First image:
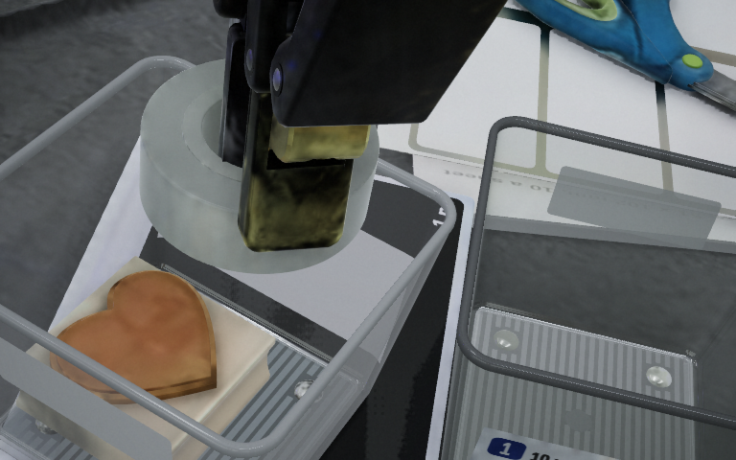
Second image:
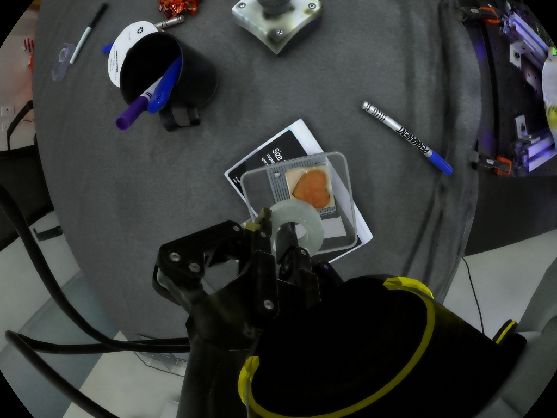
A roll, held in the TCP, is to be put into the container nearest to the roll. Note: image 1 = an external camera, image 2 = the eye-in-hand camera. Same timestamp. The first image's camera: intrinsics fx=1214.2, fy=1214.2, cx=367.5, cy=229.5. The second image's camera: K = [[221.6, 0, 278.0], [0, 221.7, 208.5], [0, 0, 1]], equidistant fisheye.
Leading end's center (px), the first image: x=255, y=190
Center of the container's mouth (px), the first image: x=199, y=223
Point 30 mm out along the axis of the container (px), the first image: x=207, y=129
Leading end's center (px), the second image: x=292, y=226
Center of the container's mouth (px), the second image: x=301, y=212
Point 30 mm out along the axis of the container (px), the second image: x=301, y=226
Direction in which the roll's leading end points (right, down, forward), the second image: [0.10, -0.37, 0.92]
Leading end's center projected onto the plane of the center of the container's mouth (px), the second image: x=293, y=221
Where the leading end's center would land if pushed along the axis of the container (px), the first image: x=250, y=224
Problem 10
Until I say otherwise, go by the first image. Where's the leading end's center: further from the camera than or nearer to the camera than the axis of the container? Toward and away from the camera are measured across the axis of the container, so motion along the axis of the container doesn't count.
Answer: Further
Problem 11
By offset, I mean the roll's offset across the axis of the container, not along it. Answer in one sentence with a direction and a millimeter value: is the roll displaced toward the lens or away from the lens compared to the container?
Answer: It is displaced 1.2 mm away from the lens.
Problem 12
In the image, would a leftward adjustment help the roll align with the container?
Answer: Yes
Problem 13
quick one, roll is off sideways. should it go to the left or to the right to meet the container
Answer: to the left
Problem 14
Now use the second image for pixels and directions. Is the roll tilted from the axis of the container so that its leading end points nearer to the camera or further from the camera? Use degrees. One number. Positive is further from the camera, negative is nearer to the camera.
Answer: 1
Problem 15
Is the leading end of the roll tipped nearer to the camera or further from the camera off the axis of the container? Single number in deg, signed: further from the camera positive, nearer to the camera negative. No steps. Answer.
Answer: 1
